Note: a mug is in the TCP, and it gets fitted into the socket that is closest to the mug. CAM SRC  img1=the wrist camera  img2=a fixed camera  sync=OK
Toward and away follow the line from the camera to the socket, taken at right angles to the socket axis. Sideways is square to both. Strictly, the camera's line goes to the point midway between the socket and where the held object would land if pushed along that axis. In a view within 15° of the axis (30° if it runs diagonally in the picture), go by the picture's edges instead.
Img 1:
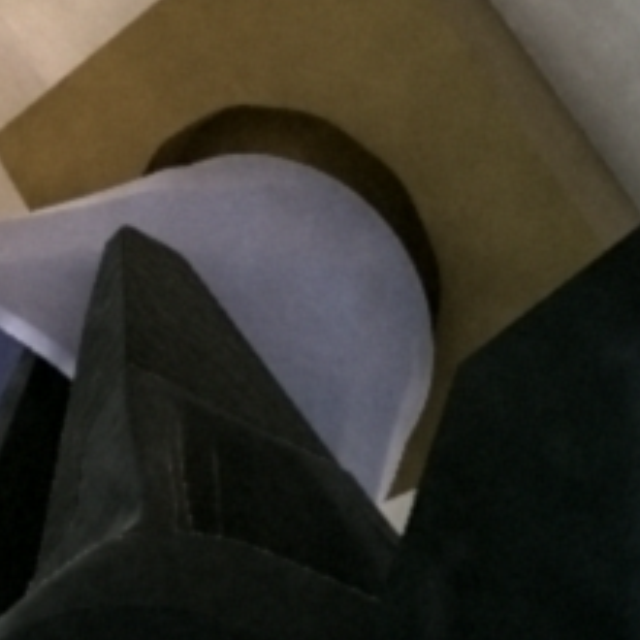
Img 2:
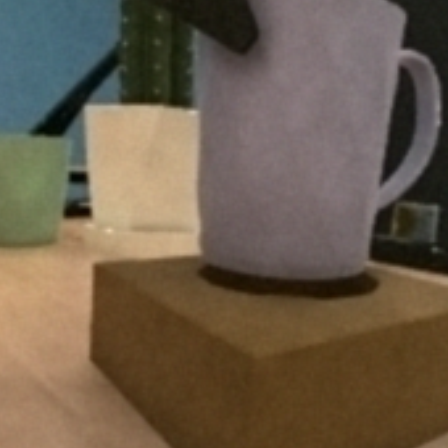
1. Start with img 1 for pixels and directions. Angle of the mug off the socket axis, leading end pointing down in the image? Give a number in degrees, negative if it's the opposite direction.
1

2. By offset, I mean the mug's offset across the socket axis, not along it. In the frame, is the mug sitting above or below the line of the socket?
Below

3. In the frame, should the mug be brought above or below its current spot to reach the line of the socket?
Above
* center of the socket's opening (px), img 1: (271, 270)
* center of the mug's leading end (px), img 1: (272, 313)
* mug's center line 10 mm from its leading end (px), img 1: (251, 331)
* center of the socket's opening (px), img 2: (287, 275)
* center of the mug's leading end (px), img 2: (281, 258)
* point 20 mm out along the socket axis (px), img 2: (290, 226)
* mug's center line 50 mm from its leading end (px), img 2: (290, 140)
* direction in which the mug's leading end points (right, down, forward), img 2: [-0.07, 1.00, 0.03]
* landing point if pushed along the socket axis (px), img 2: (280, 270)
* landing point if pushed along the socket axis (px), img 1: (281, 304)
